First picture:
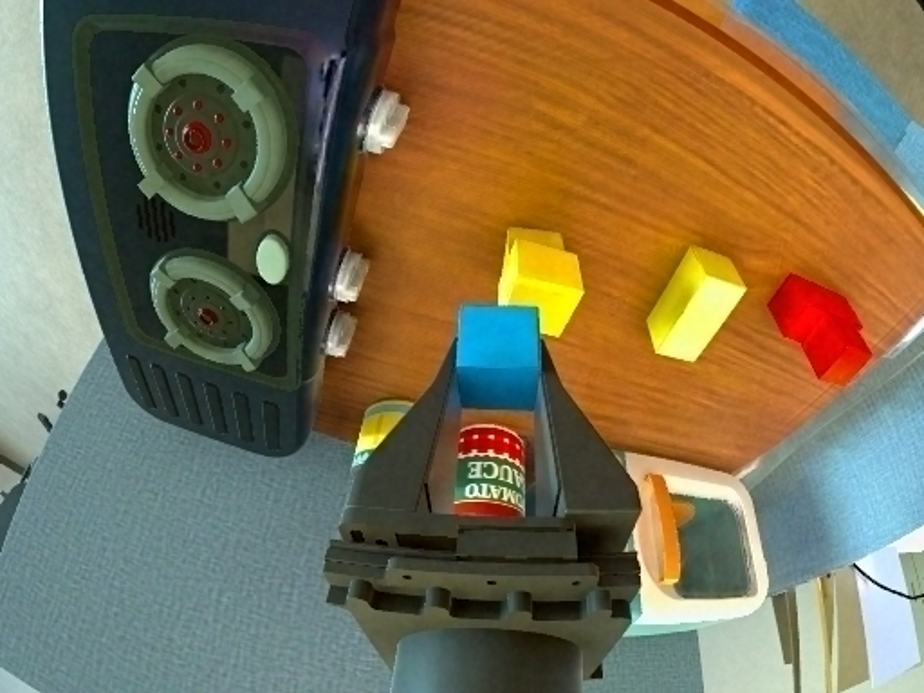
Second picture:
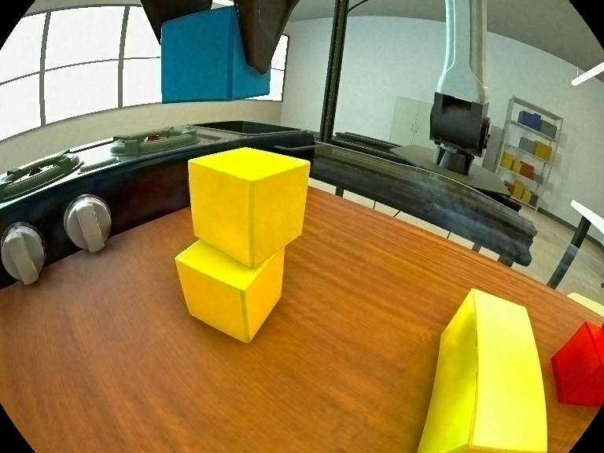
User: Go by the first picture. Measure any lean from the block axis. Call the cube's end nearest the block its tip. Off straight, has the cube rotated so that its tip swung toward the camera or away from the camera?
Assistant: Toward the camera
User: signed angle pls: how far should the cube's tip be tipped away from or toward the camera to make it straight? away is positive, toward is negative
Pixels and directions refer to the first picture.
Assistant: +6°
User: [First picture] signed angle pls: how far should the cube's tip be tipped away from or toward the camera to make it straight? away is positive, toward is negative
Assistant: +6°
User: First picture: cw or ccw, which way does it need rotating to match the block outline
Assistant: cw
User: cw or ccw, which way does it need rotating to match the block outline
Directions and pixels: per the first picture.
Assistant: cw
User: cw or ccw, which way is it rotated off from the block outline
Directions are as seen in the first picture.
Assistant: ccw
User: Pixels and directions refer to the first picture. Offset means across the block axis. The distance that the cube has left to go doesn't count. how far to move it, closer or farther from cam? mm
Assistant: farther, 6.8 mm
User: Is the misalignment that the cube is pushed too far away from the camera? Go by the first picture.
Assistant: No
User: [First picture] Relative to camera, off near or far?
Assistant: Near
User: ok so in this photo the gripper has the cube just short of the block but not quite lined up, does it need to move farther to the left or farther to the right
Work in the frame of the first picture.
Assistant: farther to the right
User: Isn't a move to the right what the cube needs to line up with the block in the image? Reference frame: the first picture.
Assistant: Yes
